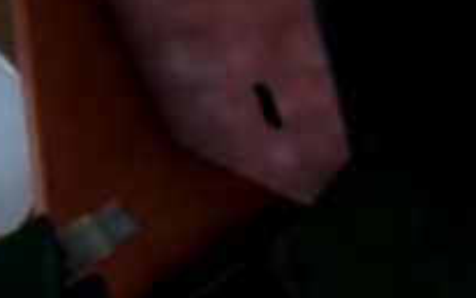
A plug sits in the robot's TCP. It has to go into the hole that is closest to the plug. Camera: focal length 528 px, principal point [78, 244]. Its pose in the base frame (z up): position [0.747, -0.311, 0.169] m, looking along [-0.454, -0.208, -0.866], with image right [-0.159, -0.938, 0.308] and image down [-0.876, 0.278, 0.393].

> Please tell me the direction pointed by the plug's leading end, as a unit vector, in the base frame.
[0.45, -0.87, 0.19]
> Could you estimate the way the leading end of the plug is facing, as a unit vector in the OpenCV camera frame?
[0.80, -0.56, -0.19]
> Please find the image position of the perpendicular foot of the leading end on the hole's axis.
[120, 207]
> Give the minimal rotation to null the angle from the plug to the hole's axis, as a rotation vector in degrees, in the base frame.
[10, 4, -7]
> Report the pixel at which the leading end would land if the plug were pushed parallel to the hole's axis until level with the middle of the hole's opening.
[281, 107]
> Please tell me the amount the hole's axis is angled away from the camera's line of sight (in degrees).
64°
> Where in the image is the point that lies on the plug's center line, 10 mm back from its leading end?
[88, 239]
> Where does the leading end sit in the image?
[127, 212]
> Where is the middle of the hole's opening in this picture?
[267, 106]
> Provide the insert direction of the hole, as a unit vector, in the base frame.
[0.35, -0.94, 0.00]
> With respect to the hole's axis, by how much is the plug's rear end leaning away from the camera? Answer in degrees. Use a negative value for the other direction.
13
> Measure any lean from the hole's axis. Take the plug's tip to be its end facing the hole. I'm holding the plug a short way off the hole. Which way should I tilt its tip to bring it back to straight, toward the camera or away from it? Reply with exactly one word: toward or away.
away
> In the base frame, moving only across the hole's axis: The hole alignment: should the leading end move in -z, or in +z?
-z
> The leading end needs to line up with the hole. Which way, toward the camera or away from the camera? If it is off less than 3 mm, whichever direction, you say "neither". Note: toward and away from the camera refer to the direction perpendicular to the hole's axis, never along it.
Away
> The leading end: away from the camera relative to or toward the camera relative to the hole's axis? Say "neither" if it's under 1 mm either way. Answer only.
Toward
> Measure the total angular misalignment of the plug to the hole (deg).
13°
